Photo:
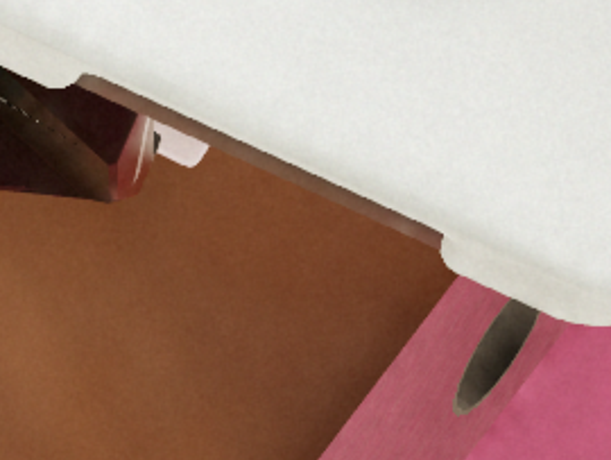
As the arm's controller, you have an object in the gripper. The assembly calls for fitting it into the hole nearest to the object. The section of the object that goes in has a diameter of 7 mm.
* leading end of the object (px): (214, 133)
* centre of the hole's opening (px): (500, 344)
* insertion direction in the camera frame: [0.82, 0.52, 0.23]
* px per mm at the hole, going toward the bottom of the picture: 13.9
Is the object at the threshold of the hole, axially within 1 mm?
no
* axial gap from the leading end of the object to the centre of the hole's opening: 25.1 mm
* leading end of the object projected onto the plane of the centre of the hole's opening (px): (500, 315)
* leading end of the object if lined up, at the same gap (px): (212, 161)
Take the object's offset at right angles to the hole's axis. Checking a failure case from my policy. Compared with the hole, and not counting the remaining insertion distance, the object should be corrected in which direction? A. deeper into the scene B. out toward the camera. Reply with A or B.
B
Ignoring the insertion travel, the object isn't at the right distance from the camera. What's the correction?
Bring it closer to the camera.
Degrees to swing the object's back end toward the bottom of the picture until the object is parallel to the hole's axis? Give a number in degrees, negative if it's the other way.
-2.9
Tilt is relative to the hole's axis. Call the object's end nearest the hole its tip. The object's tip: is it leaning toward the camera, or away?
toward
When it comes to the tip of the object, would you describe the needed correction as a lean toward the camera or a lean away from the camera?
Away
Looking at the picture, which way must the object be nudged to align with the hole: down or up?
Down
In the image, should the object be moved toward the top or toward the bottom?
Bottom
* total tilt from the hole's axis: 14.7°
